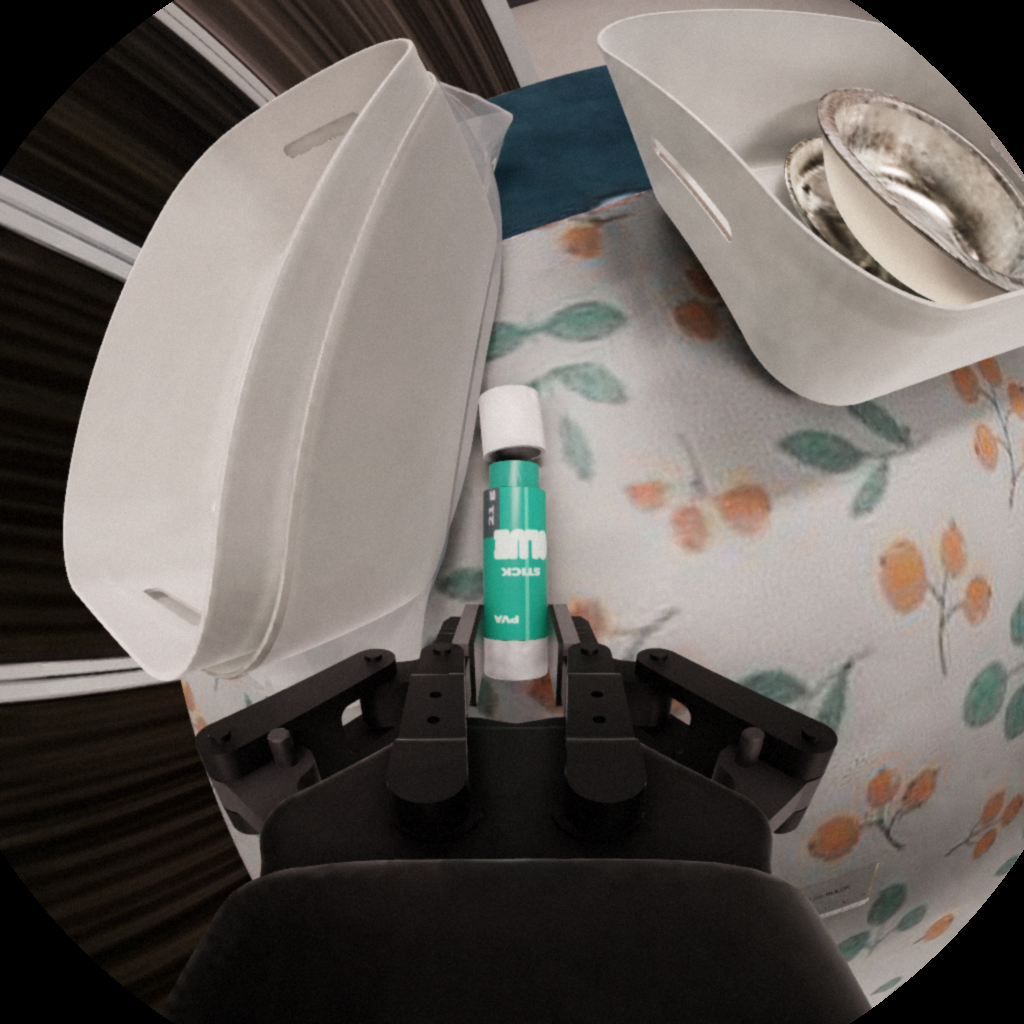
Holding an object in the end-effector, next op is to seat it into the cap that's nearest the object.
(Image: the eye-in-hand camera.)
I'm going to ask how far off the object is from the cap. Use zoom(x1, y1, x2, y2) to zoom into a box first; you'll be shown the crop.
zoom(390, 410, 680, 700)
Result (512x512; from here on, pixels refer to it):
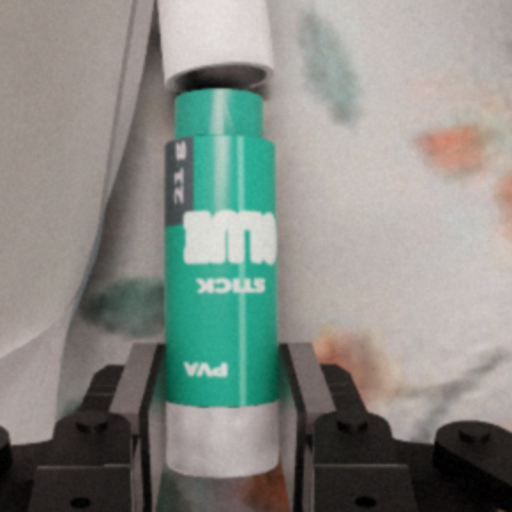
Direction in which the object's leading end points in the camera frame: [-0.01, -0.99, 0.15]
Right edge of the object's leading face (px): (263, 99)
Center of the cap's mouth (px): (220, 79)
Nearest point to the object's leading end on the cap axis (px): (222, 97)

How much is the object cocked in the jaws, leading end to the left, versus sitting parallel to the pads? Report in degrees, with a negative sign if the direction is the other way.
0
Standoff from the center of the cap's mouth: 4.0 mm

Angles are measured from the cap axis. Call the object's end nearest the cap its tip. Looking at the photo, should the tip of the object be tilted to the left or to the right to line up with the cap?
To the left.

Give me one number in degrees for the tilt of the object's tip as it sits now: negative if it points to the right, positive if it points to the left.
-5°

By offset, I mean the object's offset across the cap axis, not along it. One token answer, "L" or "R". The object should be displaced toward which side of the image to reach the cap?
R

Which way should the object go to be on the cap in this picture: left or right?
right

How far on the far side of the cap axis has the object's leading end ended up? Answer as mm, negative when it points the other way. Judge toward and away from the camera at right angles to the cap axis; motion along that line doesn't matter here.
1.8
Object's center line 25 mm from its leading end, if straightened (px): (231, 212)
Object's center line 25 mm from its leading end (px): (220, 213)
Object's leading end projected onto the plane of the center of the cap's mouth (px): (217, 82)

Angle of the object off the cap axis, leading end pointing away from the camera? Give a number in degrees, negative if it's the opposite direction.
1
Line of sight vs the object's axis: 75 deg
